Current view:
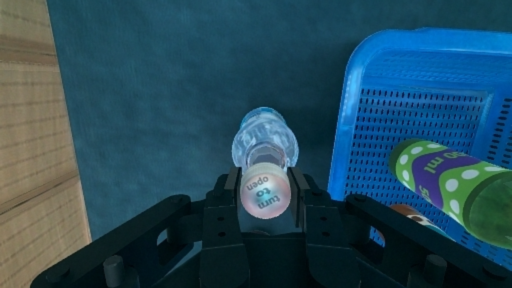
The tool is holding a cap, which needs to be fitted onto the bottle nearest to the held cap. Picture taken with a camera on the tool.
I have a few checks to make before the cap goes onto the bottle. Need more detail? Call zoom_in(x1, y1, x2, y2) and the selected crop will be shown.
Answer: zoom_in(240, 130, 340, 230)
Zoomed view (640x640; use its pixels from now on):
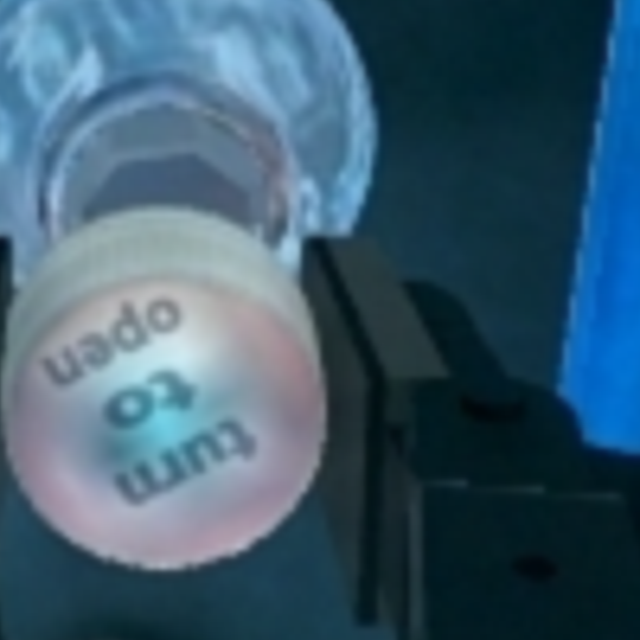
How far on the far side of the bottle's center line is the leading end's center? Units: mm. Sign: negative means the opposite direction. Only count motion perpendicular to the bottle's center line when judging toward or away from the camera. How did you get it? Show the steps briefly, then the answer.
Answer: Leading end at (158, 352), bottle at (168, 244)
Gap along the axis ≈ 25.2 mm
Pushed straight on, it lands at (154, 262)
Its miss has a component of 16.9 px to the far side
Scale that way ≈ 8.2 px/mm
Offset = 16.9 / 8.2 = 2.1 mm
Answer: 2.1
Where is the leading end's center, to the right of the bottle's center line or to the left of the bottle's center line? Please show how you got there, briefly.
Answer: Leading end at (158, 352), bottle at (168, 244)
Gap along the axis ≈ 25.2 mm
Pushed straight on, it lands at (154, 262)
Its miss has a component of 15.5 px left
Scale that way ≈ 8.7 px/mm
Offset = 15.5 / 8.7 = 1.8 mm
Answer: left
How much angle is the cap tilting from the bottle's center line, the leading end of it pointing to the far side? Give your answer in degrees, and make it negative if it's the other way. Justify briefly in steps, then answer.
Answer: If it were straight, the cap would be seen about 24° from end-on
It's seen about 23° from end-on
Its rear end leans 24 - 23 = 1° to the near side, so its leading end points to the far side
Answer: 1
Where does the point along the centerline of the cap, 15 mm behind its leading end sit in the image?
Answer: (164, 418)
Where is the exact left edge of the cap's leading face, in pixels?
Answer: (2, 362)
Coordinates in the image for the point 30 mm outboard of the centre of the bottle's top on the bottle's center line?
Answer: (176, 352)
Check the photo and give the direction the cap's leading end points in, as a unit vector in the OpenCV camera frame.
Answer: [0.00, -0.23, 0.97]
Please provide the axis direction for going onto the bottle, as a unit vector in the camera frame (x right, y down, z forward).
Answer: [0.02, -0.25, 0.97]
